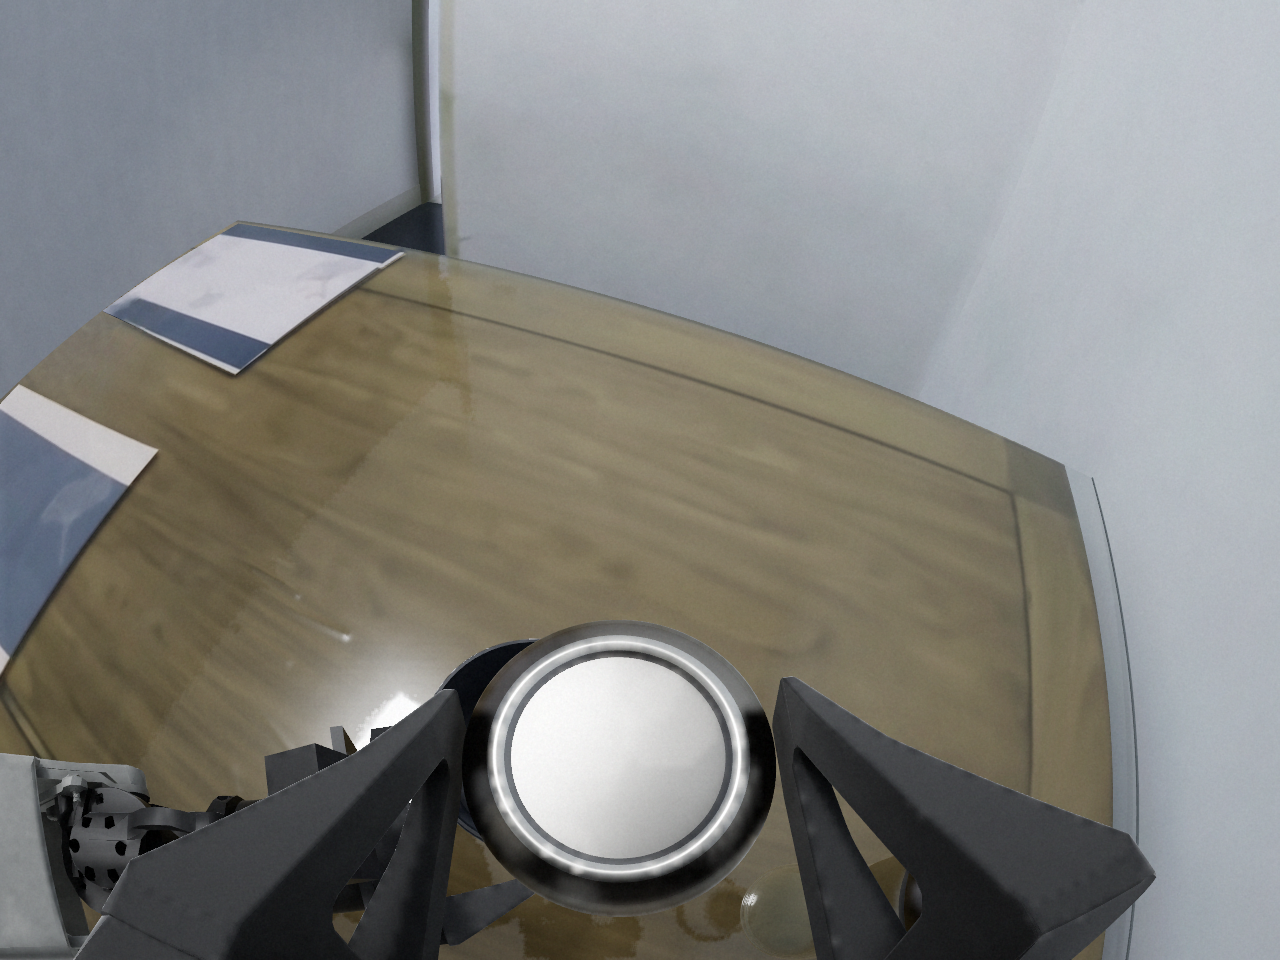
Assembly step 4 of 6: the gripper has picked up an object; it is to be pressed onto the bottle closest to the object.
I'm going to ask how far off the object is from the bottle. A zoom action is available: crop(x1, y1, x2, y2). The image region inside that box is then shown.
crop(340, 330, 970, 960)
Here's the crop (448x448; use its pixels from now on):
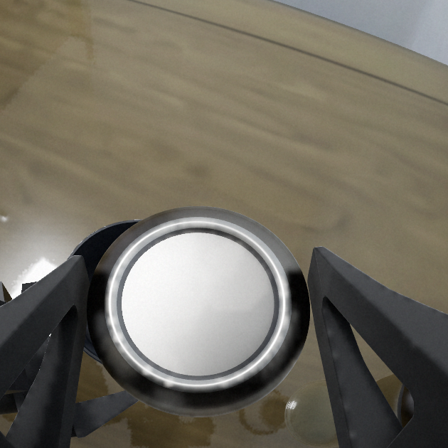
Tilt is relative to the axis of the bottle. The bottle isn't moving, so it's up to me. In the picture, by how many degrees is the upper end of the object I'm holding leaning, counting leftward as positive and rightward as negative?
5°
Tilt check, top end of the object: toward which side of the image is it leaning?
Left
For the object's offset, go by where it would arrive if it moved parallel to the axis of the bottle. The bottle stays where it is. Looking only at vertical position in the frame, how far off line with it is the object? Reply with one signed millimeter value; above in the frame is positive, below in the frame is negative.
-11.3 mm
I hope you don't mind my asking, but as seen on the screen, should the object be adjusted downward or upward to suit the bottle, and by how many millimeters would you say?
Upward, 11.3 mm
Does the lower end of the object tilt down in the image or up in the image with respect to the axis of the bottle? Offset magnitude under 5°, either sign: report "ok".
ok
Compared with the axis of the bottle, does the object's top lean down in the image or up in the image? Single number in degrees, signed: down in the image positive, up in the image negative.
2
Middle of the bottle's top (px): (138, 291)
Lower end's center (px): (198, 310)
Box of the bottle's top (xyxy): [58, 219, 221, 372]
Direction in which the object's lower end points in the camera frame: [-0.02, 0.65, 0.76]
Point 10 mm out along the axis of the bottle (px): (137, 284)
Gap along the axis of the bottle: 24.8 mm
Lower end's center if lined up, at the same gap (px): (134, 270)
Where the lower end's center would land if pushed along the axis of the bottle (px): (192, 325)
